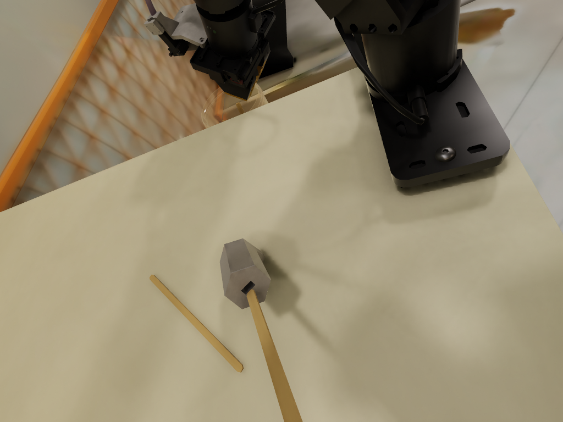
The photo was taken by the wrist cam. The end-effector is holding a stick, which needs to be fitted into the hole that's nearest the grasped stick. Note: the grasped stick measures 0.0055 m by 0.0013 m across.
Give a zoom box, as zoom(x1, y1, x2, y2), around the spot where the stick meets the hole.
zoom(210, 260, 310, 360)
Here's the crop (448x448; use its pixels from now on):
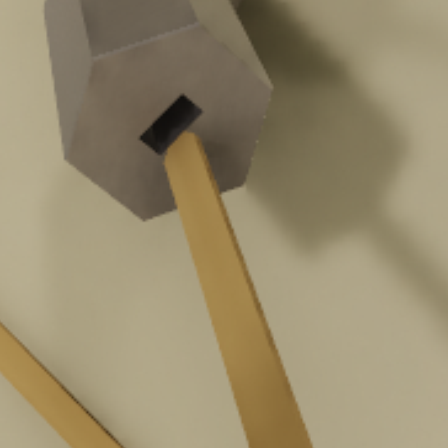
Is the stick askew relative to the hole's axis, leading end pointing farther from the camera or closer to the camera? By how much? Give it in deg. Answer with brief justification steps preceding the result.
Leading end at [179, 142]
50 mm back along its center line: [259, 382]
If it were straight, that would be at [257, 385]
The difference has a component of 2.1 px closer to the camera
At about 8.6 px/mm, that's 2.1 / 8.6 = 0.2 mm
Its back end leans asin(0.2 / 50) = 0° that way
Answer: 0 deg
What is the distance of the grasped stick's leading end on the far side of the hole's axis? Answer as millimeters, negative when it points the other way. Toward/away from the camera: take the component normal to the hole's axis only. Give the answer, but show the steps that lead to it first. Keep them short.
Leading end at [179, 142], hole at [171, 124]
Gap along the axis ≈ 1.4 mm
Pushed straight in, it lands at [177, 137]
Its miss has a component of 14.4 px farther from the camera
Scale that way ≈ 6.64 px/mm
Offset = 14.4 / 6.64 = 2.2 mm
Answer: +2.2
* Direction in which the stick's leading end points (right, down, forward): [-0.26, -0.20, 0.94]
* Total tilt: 0 deg
